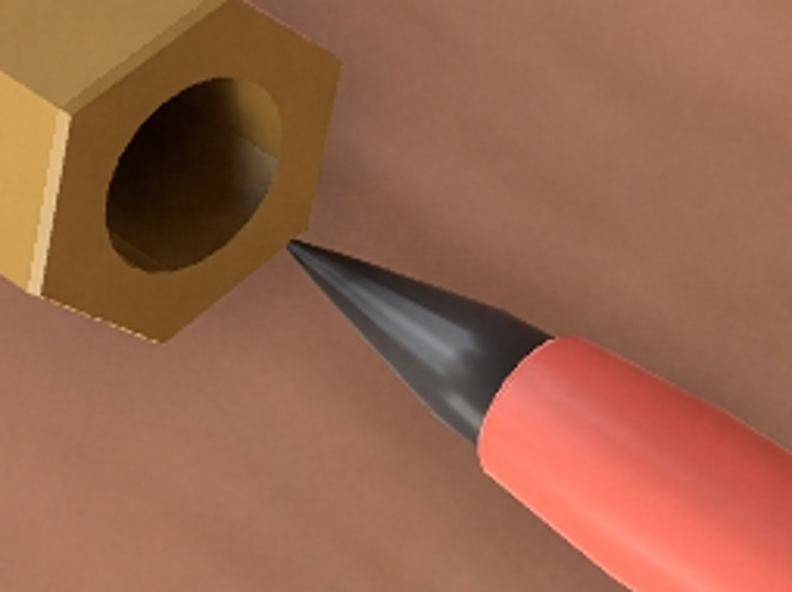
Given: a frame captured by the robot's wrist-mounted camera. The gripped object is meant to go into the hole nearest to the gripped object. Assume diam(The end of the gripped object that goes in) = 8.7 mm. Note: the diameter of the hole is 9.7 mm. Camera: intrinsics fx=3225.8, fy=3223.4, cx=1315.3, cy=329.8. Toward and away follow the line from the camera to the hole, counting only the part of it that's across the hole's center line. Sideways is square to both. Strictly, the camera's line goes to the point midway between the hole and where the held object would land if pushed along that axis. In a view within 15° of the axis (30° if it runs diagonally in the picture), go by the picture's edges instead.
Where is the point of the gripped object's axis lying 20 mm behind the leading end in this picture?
(640, 474)
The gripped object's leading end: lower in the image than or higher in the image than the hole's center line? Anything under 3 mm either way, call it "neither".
neither
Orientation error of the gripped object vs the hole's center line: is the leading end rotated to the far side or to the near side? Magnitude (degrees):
near side, 10 degrees
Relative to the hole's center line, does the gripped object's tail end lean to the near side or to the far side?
far side
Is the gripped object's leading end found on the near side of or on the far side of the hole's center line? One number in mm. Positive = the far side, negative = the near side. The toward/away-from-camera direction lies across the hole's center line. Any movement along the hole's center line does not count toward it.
4.7
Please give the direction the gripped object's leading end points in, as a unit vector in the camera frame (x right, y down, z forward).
[-0.84, -0.52, 0.19]
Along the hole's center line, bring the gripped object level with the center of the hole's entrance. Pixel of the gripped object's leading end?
(249, 217)
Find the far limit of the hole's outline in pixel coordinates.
(254, 213)
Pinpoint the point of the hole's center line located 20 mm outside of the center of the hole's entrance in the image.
(520, 385)
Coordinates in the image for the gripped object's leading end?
(290, 244)
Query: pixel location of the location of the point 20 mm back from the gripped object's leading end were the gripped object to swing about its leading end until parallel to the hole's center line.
(612, 452)
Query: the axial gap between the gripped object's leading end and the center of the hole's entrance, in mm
2.7 mm
